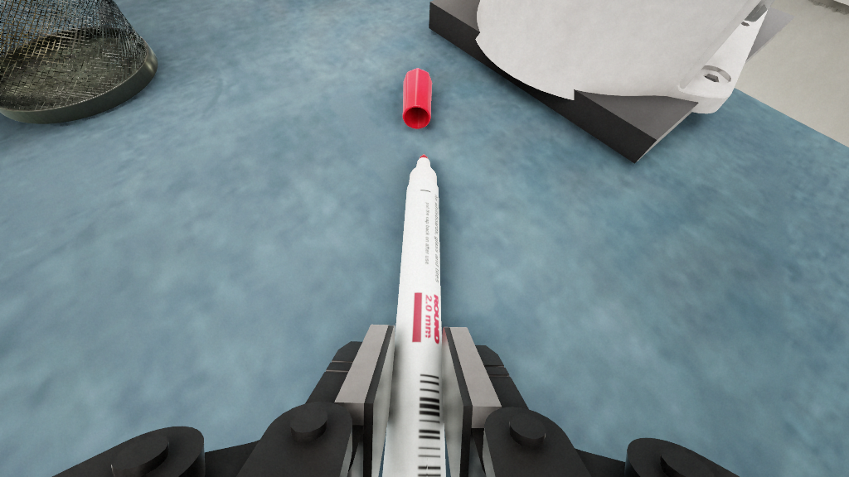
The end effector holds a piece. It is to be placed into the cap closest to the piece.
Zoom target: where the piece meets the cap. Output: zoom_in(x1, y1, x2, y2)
zoom_in(340, 70, 470, 200)
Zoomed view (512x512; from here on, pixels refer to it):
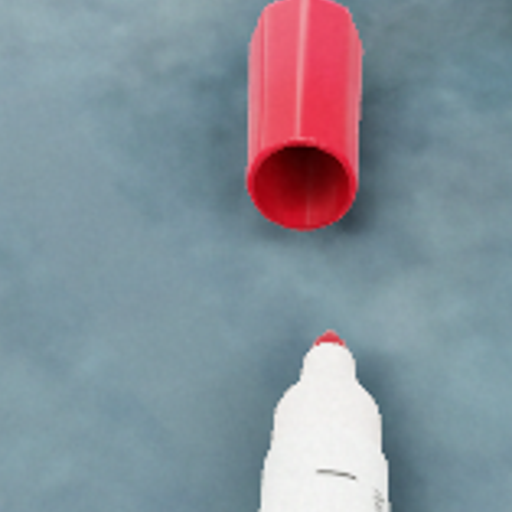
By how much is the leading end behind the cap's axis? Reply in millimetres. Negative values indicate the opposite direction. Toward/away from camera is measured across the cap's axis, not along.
3
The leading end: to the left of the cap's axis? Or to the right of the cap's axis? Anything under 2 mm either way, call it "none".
right
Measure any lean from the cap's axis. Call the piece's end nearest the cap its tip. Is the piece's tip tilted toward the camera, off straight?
No.
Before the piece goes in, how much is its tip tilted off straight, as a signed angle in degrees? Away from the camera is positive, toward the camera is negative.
+9°
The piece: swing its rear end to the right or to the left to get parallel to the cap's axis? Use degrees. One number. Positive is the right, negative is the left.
1
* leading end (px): [329, 335]
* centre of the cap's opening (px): [301, 186]
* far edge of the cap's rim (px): [301, 226]
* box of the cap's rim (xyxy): [253, 144, 349, 226]
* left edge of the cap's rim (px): [253, 185]
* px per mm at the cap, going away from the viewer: 6.1
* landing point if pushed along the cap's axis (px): [331, 207]
